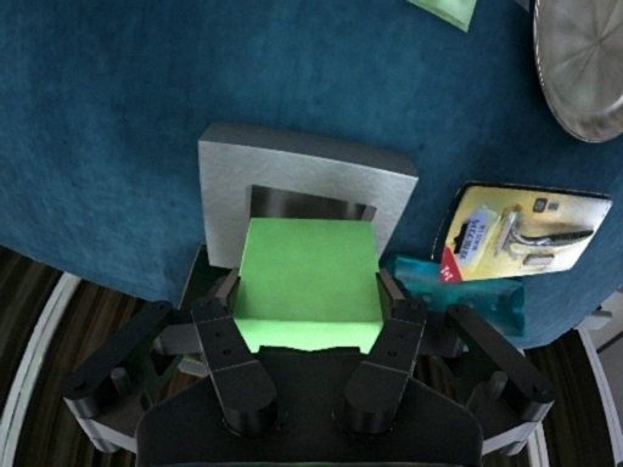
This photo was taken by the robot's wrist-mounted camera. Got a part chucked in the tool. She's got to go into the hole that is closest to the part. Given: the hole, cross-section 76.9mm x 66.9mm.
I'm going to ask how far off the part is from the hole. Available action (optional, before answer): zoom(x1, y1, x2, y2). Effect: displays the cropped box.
zoom(180, 140, 440, 400)
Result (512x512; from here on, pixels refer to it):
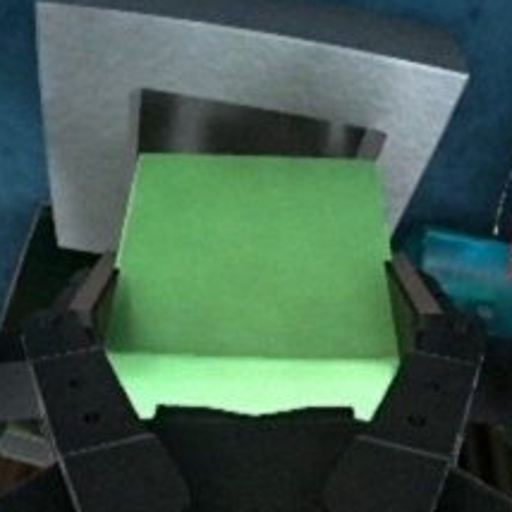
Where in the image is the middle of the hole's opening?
(242, 189)
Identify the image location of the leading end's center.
(254, 220)
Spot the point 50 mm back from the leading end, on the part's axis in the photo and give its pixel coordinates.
(246, 356)
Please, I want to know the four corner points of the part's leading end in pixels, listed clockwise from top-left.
(137, 149), (375, 158), (349, 276), (160, 268)
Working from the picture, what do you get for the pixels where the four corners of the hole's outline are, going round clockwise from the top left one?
(127, 85), (389, 129), (330, 266), (125, 236)
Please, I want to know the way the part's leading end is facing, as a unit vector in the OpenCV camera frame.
[0.04, -0.72, 0.70]
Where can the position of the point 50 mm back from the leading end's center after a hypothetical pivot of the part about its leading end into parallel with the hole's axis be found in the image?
(246, 353)
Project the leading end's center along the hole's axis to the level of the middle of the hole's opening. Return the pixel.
(255, 212)
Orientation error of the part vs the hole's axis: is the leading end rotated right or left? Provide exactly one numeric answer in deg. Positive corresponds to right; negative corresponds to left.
0
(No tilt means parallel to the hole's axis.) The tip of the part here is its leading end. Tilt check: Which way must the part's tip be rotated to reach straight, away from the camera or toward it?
The tip must be rotated 2° away from the camera.
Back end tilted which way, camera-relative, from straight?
Away from the camera.
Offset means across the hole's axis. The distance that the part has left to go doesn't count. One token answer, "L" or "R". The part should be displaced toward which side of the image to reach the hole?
L
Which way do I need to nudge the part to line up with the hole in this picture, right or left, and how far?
Left, 4.7 mm
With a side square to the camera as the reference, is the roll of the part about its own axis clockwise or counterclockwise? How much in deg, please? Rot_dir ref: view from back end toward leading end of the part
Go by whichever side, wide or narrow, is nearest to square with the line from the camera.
counterclockwise, 2°
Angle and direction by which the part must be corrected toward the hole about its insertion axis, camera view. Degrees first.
9° clockwise
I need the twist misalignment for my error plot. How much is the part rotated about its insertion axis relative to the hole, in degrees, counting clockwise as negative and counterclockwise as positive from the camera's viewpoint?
9°
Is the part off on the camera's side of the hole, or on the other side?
the other side
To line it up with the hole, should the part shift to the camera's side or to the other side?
the camera's side
